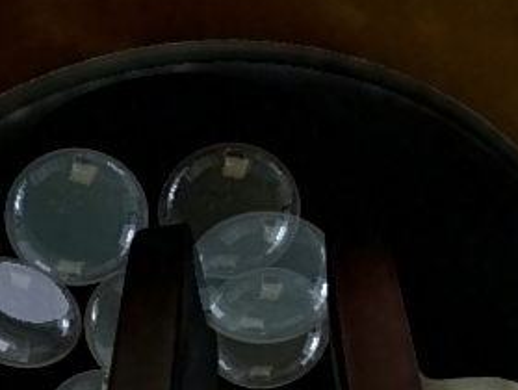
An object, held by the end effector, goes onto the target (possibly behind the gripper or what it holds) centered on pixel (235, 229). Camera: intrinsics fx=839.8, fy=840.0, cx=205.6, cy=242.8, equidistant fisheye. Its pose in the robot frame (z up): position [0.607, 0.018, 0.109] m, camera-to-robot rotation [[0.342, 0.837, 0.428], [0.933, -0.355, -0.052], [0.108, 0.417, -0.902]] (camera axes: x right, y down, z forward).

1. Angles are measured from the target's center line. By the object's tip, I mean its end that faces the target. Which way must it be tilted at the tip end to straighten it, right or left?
left

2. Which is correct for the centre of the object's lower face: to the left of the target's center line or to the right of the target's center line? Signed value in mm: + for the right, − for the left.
1.9

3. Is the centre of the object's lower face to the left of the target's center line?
no

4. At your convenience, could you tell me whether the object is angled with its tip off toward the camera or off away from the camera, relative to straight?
Toward

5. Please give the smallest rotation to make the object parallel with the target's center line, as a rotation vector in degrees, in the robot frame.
[-12, -12, 0]

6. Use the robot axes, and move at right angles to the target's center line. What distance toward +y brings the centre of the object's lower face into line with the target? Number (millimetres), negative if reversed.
-1.8

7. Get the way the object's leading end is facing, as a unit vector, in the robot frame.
[-0.20, 0.21, -0.96]

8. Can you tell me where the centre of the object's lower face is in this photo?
(263, 260)

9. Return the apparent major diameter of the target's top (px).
89 px

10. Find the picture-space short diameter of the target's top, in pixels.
80 px

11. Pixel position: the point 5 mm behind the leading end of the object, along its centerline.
(264, 288)

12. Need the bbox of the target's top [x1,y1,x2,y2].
[191, 187, 280, 269]

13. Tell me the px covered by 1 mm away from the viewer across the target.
7.1

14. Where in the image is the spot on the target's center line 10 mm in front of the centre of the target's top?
(247, 263)

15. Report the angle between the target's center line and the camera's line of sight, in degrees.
25°

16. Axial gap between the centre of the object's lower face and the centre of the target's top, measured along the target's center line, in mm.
4.6 mm

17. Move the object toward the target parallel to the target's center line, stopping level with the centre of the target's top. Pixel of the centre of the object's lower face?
(257, 245)

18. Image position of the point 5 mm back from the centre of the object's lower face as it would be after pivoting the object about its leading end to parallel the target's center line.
(270, 278)
